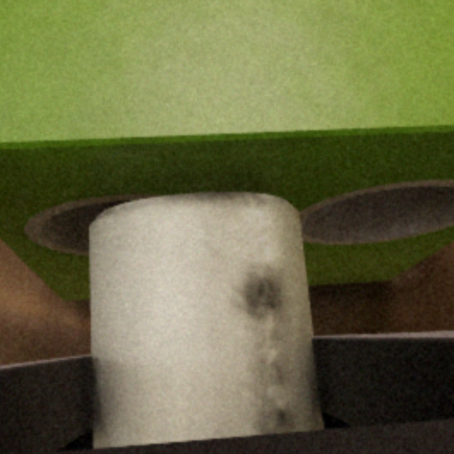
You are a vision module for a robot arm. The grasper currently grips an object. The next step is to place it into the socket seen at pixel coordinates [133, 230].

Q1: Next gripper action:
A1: Swing the object's rear end 8° nearer to the camera, pivoting on its leading end. Shift the object 10.9 mm to the left and 18.2 mm further from the camera. Then guide it straight in.
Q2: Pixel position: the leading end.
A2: (194,213)
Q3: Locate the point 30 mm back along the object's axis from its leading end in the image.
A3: (207,409)
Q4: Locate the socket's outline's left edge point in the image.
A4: (42,235)
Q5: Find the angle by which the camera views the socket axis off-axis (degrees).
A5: 73°
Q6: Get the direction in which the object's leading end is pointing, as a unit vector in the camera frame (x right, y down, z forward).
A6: [-0.07, -0.96, 0.26]
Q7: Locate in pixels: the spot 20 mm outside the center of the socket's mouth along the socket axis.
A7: (136,337)
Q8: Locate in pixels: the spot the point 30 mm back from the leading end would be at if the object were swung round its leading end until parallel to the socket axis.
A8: (207,411)
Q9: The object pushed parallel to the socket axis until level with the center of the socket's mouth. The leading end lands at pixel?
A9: (193,195)
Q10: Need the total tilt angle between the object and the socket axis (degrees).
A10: 8°
